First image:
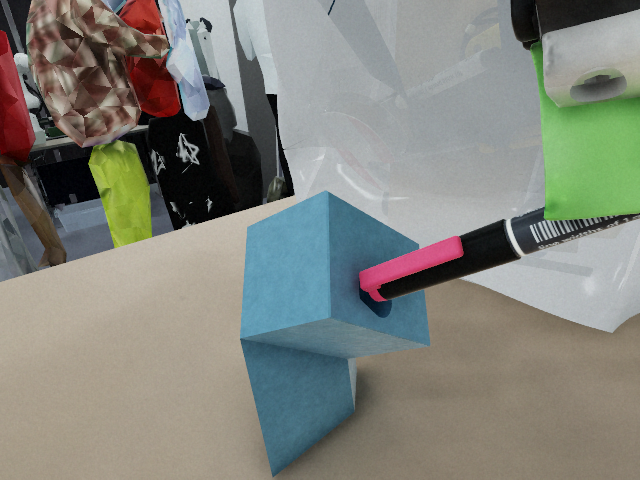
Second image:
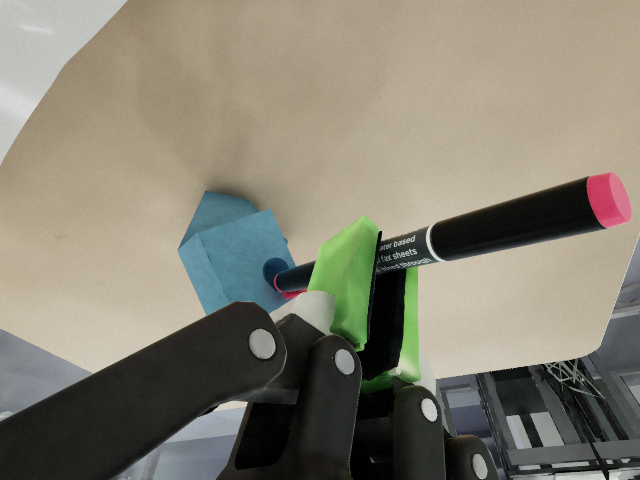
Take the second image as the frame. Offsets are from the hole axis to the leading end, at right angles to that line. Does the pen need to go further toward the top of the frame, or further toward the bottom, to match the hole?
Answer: Further toward the top

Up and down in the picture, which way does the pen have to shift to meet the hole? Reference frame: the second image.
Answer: Up

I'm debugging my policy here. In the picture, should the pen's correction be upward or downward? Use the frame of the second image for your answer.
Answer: Upward

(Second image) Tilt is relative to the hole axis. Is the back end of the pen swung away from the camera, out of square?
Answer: No
